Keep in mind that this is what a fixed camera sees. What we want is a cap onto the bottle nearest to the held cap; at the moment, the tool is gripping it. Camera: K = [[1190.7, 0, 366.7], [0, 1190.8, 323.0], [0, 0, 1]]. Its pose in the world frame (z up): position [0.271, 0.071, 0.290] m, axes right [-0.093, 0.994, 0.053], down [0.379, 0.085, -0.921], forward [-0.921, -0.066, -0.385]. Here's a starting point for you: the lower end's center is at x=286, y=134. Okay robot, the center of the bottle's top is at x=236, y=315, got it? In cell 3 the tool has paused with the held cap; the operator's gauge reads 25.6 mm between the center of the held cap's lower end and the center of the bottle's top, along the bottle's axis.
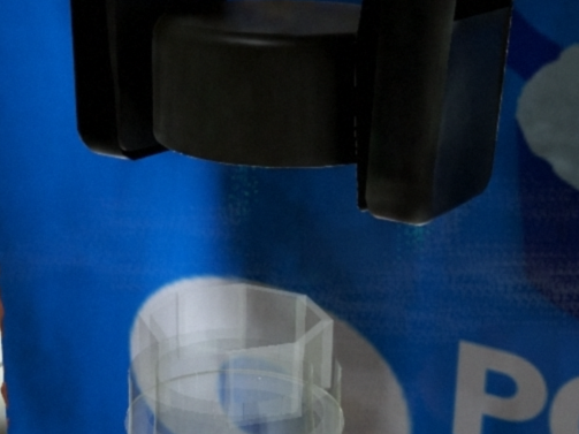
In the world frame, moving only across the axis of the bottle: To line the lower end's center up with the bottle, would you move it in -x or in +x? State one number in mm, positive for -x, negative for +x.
6

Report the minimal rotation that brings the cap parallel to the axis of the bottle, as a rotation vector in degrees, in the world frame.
[-1, 0, 0]

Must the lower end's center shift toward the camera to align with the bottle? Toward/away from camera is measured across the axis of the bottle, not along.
No

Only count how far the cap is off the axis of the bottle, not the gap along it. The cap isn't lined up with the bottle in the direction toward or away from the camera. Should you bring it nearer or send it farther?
Farther
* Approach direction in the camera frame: [-0.05, 0.92, 0.38]

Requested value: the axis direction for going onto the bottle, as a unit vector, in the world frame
[0.00, 0.00, -1.00]
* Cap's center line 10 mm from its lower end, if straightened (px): x=288, y=46

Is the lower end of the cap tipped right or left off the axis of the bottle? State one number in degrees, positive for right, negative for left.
1.4

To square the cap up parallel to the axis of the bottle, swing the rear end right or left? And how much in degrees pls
Right, 1.4°
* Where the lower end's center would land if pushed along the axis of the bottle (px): x=280, y=338

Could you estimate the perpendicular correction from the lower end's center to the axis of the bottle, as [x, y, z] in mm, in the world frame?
[-6.1, -6.8, 0.0]

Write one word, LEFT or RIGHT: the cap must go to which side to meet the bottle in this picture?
LEFT

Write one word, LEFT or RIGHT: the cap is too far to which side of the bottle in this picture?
RIGHT
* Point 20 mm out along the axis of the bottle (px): x=237, y=163
